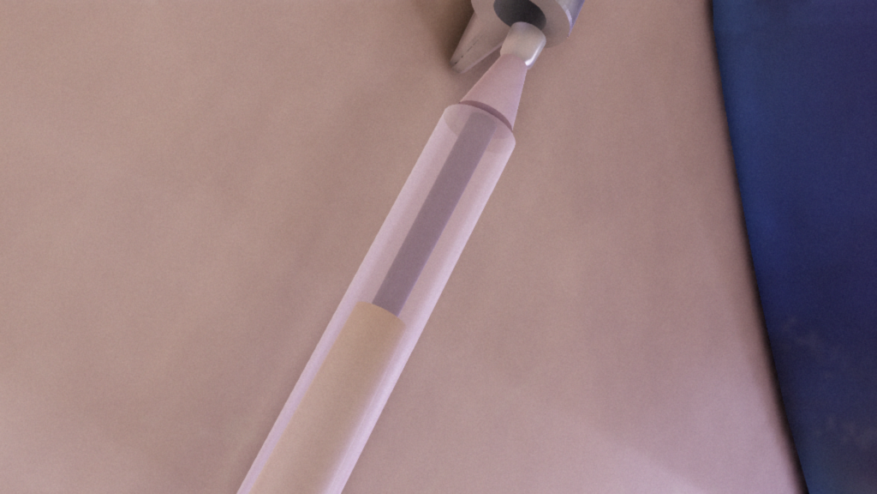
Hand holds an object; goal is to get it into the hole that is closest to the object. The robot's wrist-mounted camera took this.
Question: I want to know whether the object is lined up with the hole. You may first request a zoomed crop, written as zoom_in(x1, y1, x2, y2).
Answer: zoom_in(380, 0, 640, 260)
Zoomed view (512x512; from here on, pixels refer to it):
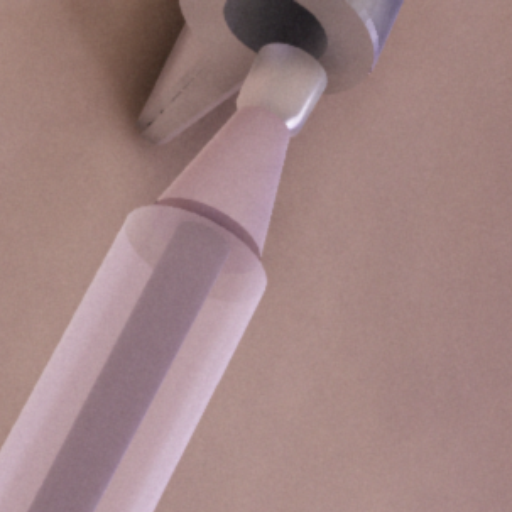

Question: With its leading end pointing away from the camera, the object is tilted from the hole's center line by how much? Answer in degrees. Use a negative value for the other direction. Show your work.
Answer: If it were straight, the object would be seen about 57° from end-on
It's seen about 56° from end-on
Its tail end leans 57 - 56 = 1° towards the camera, so its leading end points away from the camera
Final answer: +1

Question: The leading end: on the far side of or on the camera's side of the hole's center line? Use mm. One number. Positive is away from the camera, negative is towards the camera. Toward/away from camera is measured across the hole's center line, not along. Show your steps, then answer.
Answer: Leading end at (292,69), hole at (275,27)
Gap along the axis ≈ 1.1 mm
Pushed straight in, it lands at (297,57)
Its miss has a component of 17.1 px away from the camera
Scale that way ≈ 8.3 px/mm
Offset = 17.1 / 8.3 = 2.1 mm
Final answer: +2.1

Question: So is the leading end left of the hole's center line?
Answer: no
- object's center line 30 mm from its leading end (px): (103,430)
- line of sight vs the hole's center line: 57°
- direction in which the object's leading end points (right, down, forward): [0.43, -0.83, 0.35]
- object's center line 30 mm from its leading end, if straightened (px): (119,442)
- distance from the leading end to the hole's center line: 3.0 mm
